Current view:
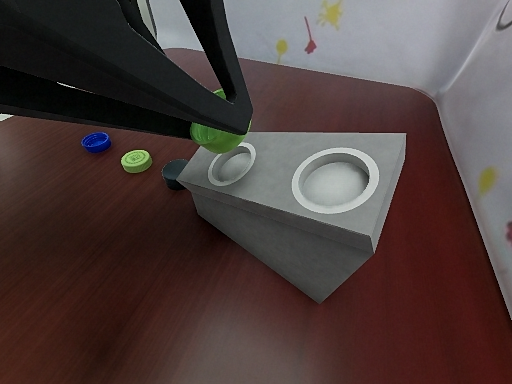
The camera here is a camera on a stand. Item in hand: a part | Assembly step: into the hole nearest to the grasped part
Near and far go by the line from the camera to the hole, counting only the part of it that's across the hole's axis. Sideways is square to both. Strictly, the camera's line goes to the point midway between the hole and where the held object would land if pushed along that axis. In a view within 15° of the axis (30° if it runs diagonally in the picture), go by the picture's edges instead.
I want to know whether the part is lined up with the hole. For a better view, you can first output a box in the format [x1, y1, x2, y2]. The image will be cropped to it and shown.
[180, 50, 370, 240]
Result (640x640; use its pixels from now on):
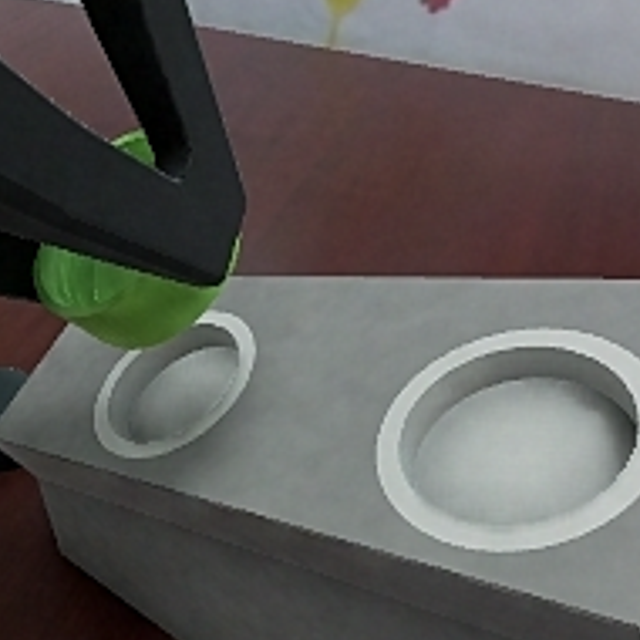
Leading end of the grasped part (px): (163, 268)
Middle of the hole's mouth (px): (170, 380)
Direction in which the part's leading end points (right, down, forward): [0.54, 0.30, 0.78]
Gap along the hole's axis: 29 mm
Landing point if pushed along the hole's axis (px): (252, 386)
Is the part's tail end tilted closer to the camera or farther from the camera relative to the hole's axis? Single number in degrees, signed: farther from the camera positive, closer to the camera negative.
-9
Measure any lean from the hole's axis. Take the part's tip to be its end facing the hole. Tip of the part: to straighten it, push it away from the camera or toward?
Toward
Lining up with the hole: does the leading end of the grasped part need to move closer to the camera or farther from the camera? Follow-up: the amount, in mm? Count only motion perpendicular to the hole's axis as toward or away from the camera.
Farther, 18 mm
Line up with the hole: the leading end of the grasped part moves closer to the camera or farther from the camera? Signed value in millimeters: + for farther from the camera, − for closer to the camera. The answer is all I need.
+18
